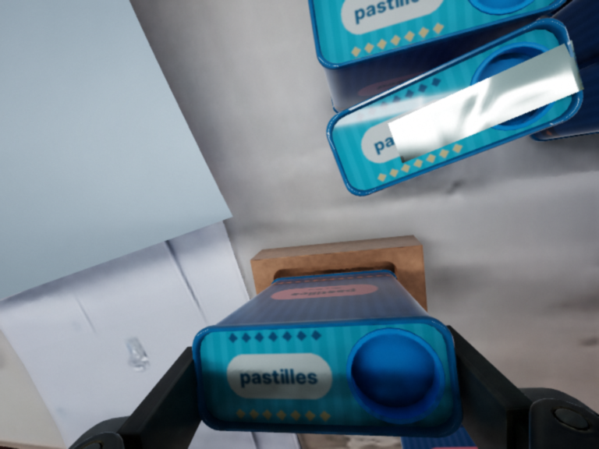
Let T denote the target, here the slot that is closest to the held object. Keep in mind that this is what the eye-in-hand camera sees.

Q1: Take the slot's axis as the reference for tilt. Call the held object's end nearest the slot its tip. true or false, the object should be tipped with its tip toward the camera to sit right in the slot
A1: true

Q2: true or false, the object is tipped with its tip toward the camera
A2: false
